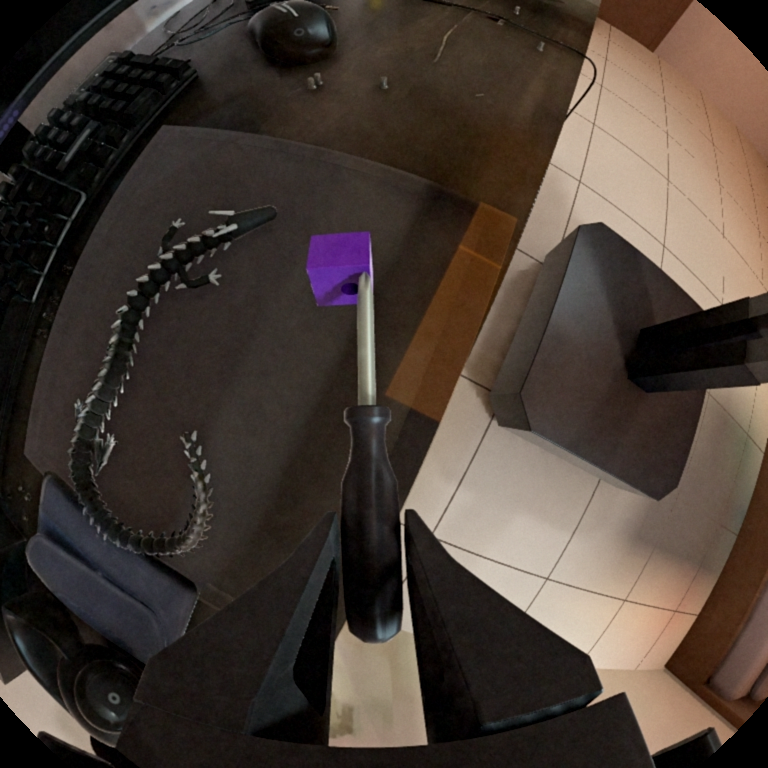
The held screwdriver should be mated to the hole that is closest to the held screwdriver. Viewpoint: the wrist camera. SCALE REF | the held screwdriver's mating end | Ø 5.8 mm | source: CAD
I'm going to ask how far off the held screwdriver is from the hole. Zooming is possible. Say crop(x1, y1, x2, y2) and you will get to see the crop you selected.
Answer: crop(300, 200, 440, 340)
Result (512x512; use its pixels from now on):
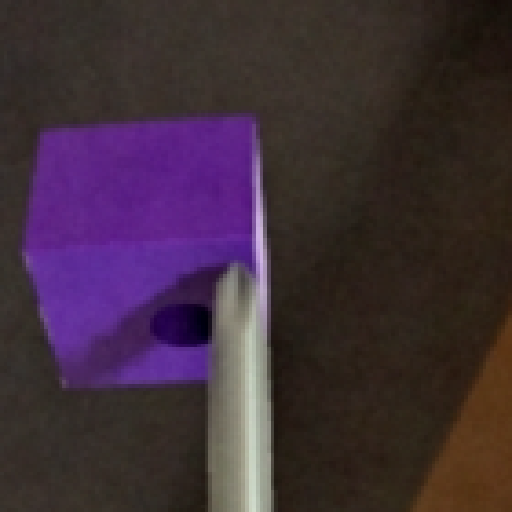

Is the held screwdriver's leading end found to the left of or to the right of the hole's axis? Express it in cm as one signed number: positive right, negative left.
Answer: +0.55

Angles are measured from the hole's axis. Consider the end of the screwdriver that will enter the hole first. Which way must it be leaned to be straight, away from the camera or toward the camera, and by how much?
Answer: Away from the camera, 9.4°

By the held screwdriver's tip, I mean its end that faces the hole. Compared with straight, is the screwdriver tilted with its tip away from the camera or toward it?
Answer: It's tilted with its tip toward the camera.

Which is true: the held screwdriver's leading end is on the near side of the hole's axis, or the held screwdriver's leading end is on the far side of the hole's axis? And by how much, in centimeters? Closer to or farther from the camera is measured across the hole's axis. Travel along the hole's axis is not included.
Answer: 1.02 cm to the near side

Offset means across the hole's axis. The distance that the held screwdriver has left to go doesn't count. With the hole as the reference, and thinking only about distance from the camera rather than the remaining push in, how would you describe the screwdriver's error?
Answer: Closer to the camera than the target
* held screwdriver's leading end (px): [237, 265]
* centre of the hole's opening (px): [184, 325]
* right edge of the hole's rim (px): [219, 326]
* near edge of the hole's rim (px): [184, 302]
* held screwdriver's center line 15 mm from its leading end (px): [239, 391]
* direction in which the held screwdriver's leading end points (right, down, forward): [-0.03, -0.97, 0.26]
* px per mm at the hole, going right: 9.1

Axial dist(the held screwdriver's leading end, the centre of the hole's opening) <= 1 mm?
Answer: yes
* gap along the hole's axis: 0.02 cm
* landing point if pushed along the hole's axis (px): [237, 264]
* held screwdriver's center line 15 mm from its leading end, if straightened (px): [237, 377]
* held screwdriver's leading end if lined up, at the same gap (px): [184, 327]
